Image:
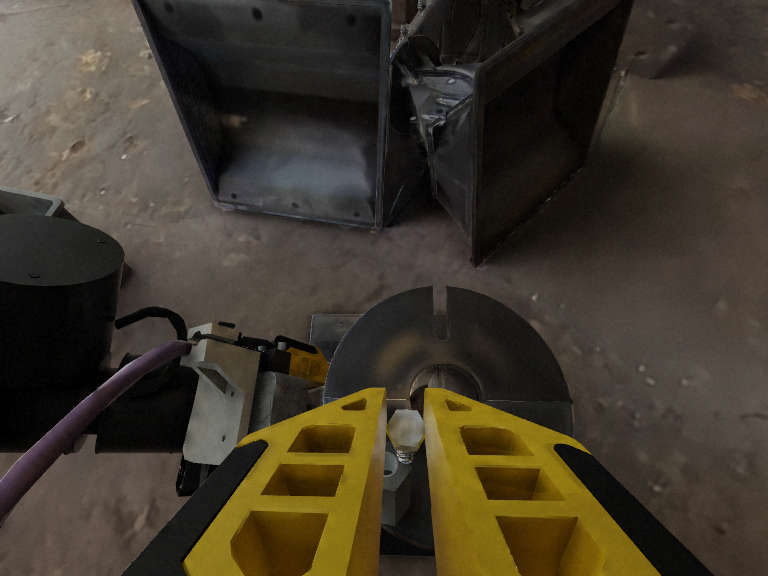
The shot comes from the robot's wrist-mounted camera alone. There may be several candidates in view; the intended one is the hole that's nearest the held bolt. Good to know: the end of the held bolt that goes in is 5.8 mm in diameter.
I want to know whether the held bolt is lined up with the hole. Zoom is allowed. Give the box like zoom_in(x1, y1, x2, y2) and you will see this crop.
zoom_in(360, 400, 460, 500)
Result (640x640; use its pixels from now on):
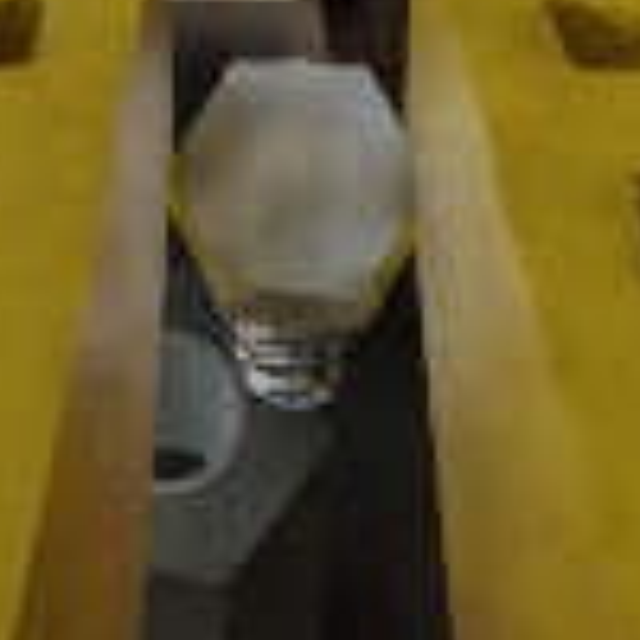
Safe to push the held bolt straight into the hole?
Not yet. Tilt the held bolt's back end 5.4° away from the camera, pivoting on its leading end. Move the held bolt 6.4 mm left and 2.6 mm toward the camera. Then guide it straight in.
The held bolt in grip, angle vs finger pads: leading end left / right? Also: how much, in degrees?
0.1° right
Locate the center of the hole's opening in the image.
[165, 409]
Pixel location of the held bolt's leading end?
[293, 348]
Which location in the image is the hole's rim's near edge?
[164, 482]
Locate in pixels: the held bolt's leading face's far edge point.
[292, 287]
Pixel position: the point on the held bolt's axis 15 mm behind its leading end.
[296, 246]
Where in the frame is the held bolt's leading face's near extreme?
[294, 412]
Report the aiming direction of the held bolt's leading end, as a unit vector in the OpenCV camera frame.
[0.04, 0.67, 0.74]
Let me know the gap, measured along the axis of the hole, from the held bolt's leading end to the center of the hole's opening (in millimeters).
1.2
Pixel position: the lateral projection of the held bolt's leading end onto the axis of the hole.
[164, 400]
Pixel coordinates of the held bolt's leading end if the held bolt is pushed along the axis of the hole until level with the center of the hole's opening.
[292, 358]
